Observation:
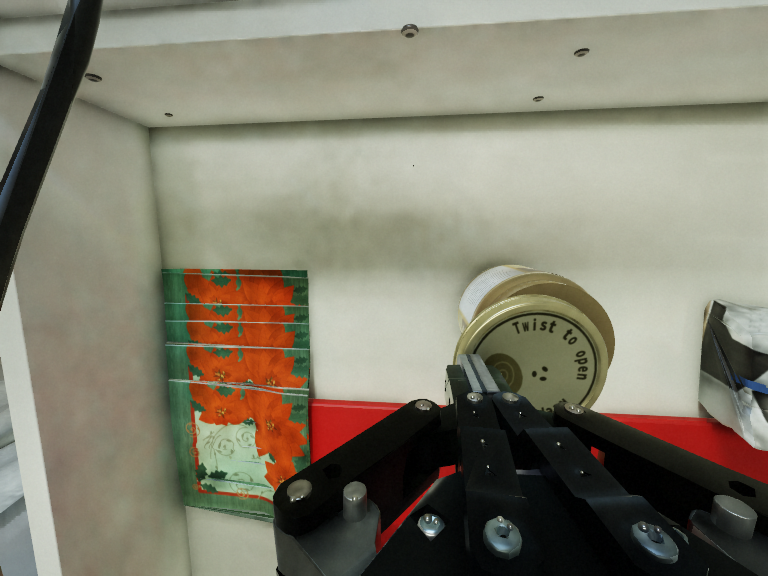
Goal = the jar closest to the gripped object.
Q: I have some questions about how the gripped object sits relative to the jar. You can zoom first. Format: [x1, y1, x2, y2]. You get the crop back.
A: [410, 230, 700, 520]
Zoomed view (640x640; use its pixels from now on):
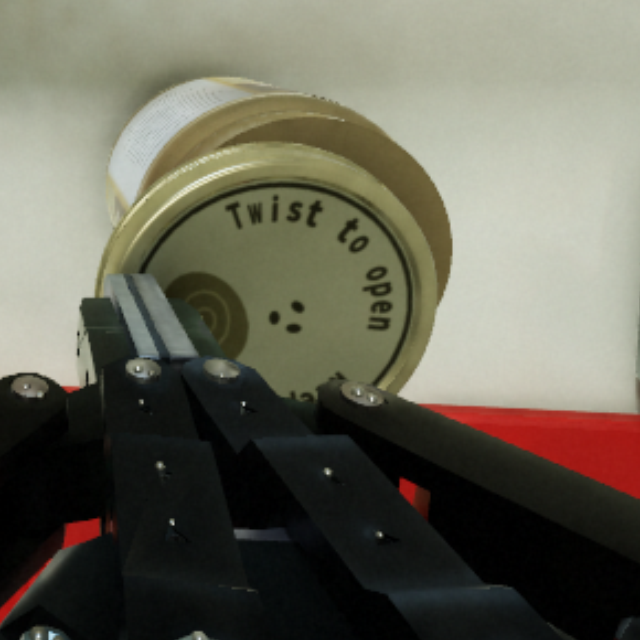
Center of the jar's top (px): (303,256)
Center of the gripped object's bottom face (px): (255,296)
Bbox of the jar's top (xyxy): [159, 116, 453, 388]
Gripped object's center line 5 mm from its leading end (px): (263,306)
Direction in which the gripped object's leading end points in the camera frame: [0.04, -0.23, 0.97]
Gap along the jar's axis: 8 mm
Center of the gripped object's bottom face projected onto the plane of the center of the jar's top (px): (244,284)
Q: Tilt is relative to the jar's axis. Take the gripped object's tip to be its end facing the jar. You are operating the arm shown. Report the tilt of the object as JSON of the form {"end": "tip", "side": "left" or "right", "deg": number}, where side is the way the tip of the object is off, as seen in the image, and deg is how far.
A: {"end": "tip", "side": "left", "deg": 3}
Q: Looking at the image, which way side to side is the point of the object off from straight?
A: Left
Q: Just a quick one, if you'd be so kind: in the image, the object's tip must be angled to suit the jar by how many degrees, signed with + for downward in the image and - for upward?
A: +5°
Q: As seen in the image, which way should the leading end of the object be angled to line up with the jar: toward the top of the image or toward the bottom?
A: bottom
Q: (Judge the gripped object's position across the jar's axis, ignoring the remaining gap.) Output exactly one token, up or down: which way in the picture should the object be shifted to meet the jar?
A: up
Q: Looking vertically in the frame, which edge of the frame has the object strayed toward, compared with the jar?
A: The bottom edge
